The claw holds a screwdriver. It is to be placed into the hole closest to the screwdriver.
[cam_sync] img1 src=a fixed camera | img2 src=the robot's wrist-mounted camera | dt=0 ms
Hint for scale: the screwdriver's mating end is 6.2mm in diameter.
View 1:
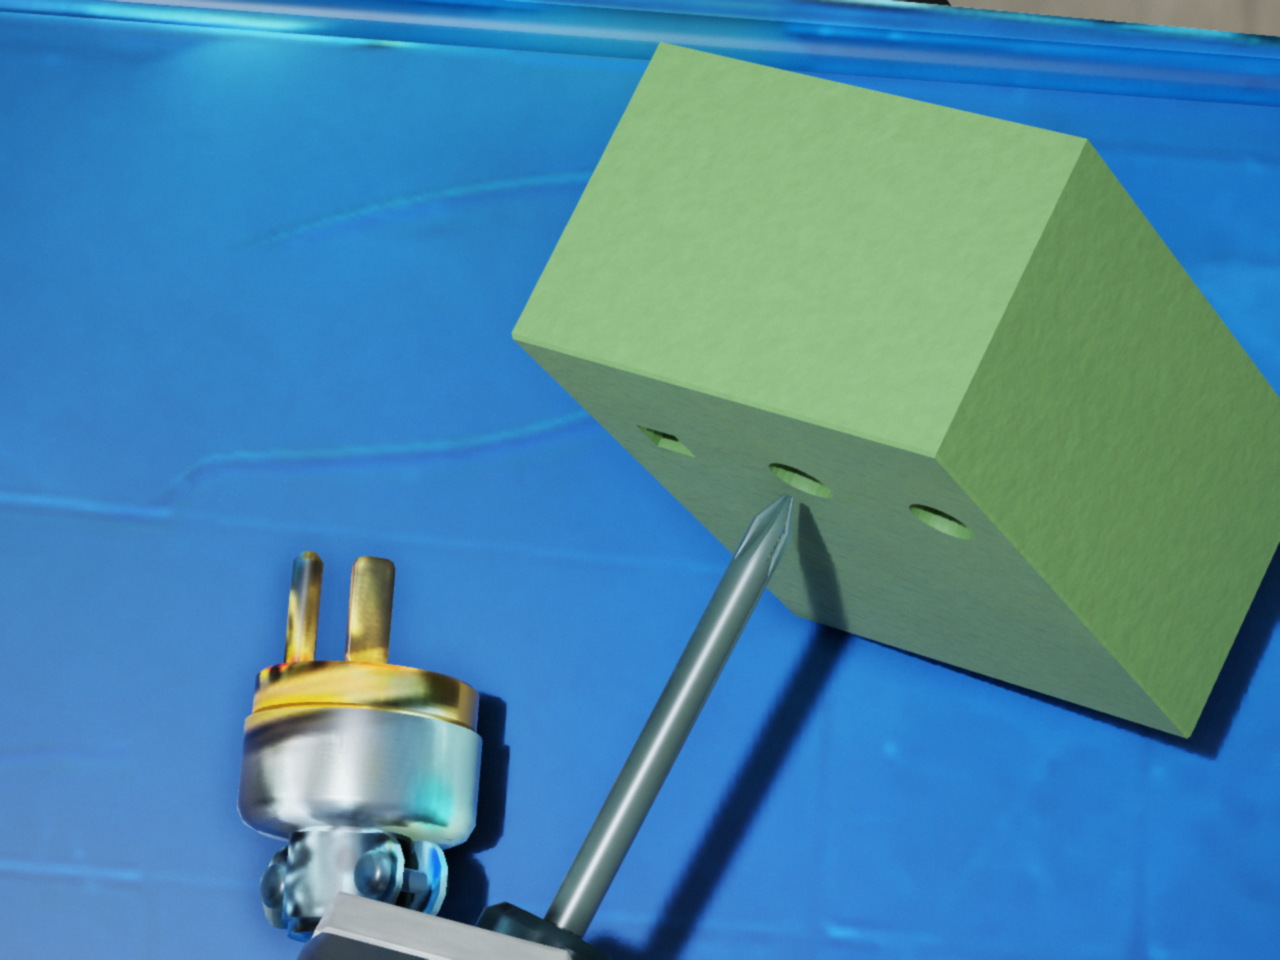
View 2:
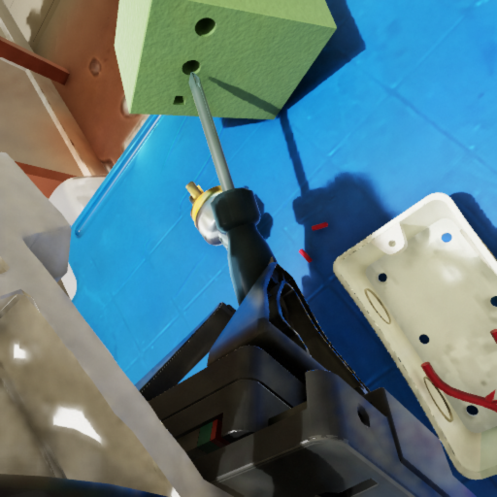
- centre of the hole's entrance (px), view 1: [800, 480]
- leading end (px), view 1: [789, 495]
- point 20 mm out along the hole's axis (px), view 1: [740, 605]
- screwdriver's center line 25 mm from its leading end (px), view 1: [707, 652]
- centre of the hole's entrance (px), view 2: [191, 67]
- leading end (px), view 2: [191, 72]
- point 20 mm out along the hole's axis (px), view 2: [200, 99]
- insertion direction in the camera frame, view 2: [-0.27, -0.92, 0.27]
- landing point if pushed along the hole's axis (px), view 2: [190, 68]
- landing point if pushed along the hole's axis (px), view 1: [797, 478]
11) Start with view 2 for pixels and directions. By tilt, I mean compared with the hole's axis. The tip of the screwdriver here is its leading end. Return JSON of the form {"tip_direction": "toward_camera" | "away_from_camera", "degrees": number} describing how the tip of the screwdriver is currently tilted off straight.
{"tip_direction": "toward_camera", "degrees": 6}
